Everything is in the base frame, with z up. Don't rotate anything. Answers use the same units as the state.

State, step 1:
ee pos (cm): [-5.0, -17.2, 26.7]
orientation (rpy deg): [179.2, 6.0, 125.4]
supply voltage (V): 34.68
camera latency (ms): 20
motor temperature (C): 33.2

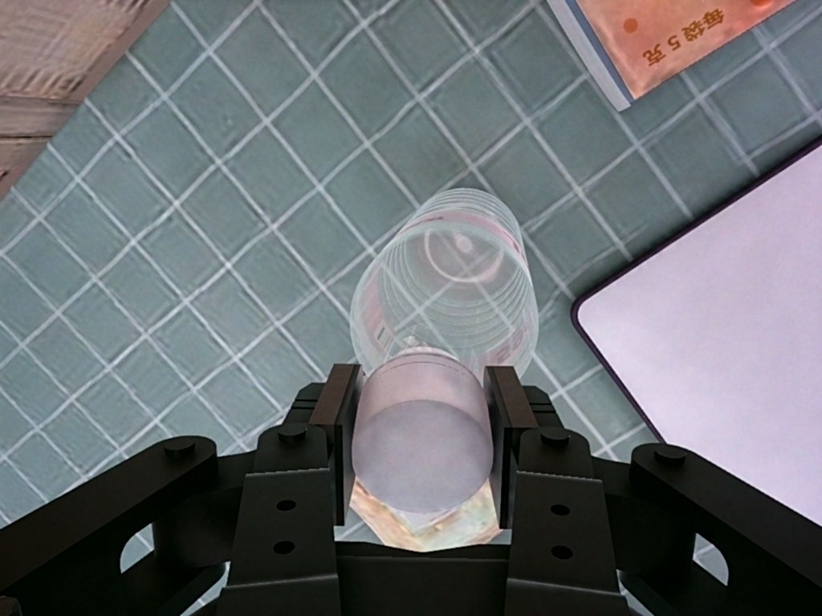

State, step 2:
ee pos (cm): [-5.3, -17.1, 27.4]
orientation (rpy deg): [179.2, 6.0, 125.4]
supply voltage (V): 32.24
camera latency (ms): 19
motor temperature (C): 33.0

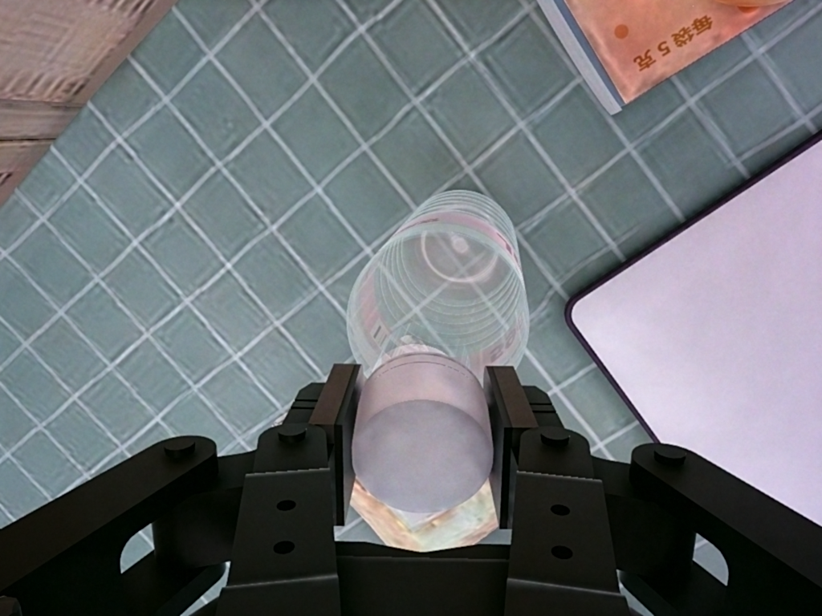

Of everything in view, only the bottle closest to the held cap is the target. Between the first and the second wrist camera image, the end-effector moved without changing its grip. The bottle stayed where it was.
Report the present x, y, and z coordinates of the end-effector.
[-5.3, -17.1, 27.4]
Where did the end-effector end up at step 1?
[-5.0, -17.2, 26.7]
